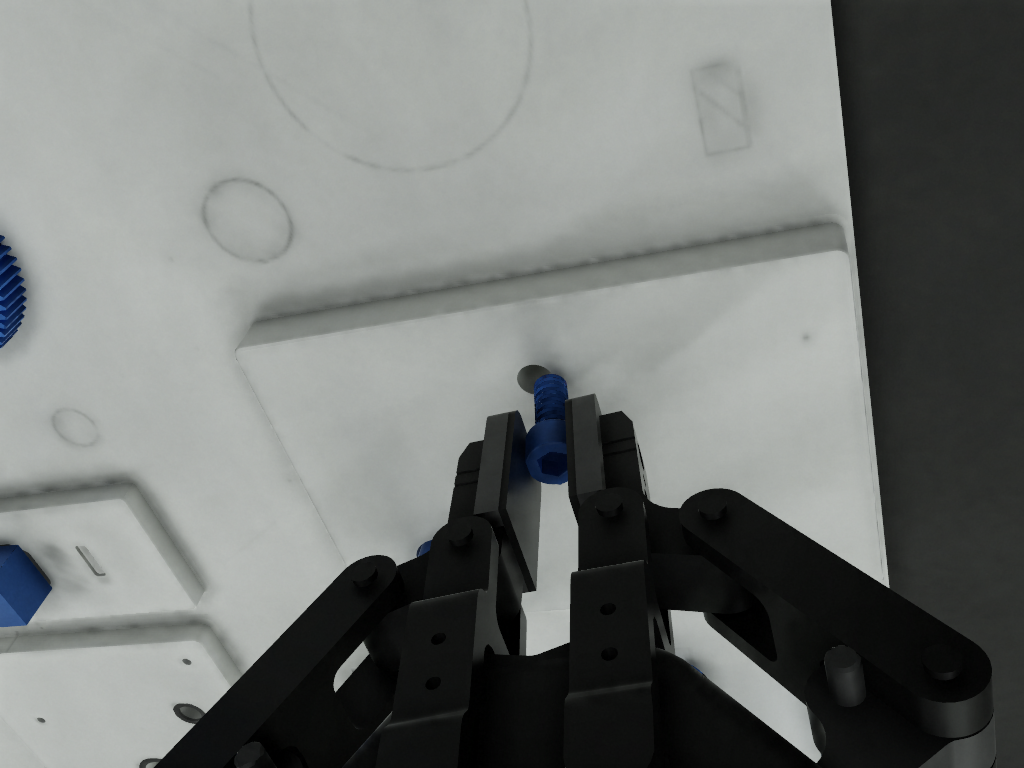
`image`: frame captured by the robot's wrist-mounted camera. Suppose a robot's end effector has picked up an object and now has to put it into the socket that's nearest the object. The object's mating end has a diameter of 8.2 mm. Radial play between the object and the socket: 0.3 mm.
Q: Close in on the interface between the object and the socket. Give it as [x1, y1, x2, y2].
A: [470, 350, 630, 510]
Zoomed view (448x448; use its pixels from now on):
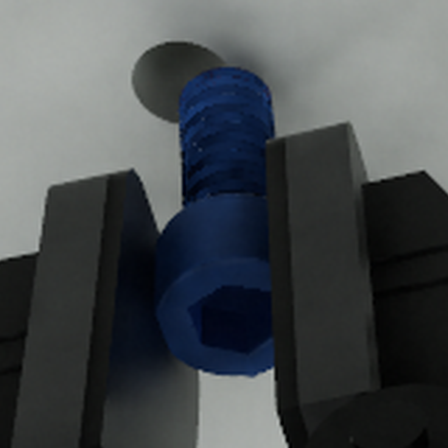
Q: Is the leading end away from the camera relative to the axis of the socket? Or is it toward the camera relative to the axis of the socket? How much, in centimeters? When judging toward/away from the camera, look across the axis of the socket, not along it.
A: 0.09 cm toward
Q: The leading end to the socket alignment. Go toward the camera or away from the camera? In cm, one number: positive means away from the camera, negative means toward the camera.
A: 0.09
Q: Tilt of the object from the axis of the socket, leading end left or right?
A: left
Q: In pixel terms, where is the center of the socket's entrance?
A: (182, 84)
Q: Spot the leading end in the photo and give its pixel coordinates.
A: (224, 100)
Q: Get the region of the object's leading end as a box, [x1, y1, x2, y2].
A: [177, 62, 271, 137]
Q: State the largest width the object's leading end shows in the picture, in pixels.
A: 94
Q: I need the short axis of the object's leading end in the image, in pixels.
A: 74
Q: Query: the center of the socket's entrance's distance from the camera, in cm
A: 24.2 cm
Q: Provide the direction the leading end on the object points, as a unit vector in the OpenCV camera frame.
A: [-0.01, -0.61, 0.80]
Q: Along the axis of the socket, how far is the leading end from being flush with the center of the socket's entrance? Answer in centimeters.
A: 0.21 cm
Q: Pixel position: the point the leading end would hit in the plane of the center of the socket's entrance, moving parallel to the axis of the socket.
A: (227, 86)
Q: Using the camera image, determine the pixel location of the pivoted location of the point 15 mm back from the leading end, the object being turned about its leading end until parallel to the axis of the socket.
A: (201, 209)
